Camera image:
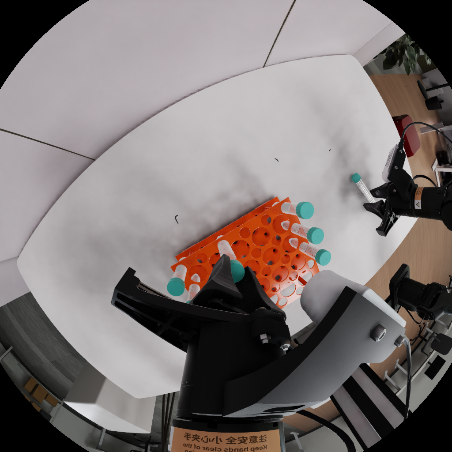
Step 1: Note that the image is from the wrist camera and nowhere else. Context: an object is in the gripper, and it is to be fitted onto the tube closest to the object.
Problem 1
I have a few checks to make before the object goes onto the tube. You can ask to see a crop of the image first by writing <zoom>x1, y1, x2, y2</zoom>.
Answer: <zoom>180, 210, 280, 310</zoom>
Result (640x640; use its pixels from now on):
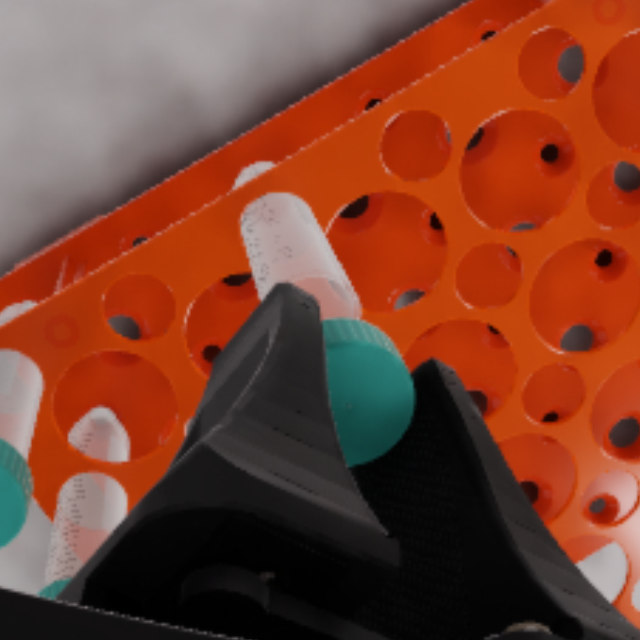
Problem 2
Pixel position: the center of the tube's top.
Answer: (314, 316)
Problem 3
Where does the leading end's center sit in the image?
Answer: (337, 380)
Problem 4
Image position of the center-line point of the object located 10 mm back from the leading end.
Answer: (347, 405)
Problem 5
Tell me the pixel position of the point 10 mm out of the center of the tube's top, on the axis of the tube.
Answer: (321, 335)
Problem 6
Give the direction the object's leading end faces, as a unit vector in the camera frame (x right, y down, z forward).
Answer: [-0.13, -0.16, 0.98]
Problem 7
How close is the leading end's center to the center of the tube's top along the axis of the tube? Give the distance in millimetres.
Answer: 21 mm
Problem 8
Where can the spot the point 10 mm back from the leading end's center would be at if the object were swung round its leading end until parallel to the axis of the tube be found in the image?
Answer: (346, 405)
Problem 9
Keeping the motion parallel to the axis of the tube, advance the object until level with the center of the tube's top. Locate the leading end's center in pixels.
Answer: (319, 334)
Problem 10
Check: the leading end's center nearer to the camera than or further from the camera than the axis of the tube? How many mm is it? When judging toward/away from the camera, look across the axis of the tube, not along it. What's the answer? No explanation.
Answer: 4 mm further
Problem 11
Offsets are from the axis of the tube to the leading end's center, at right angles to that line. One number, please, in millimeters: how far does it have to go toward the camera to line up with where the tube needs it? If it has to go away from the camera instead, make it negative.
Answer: +4 mm
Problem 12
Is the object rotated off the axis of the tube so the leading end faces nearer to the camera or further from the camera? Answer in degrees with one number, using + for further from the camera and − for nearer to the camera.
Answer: -0.4
